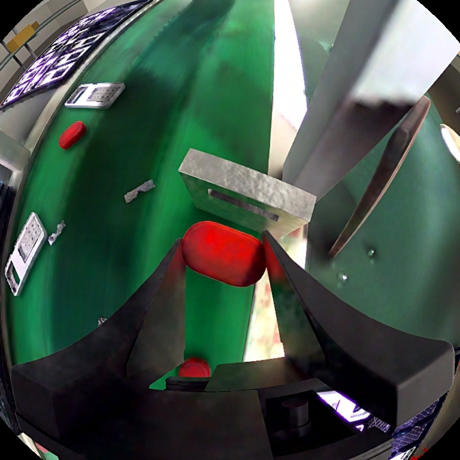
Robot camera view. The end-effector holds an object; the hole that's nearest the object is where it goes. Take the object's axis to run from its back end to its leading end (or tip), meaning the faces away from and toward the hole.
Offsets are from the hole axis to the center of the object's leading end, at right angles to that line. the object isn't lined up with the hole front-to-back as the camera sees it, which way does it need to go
back, away from the camera
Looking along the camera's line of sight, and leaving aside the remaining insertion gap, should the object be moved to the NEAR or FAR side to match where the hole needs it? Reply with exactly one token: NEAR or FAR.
FAR
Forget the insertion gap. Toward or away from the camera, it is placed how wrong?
Too much toward the camera
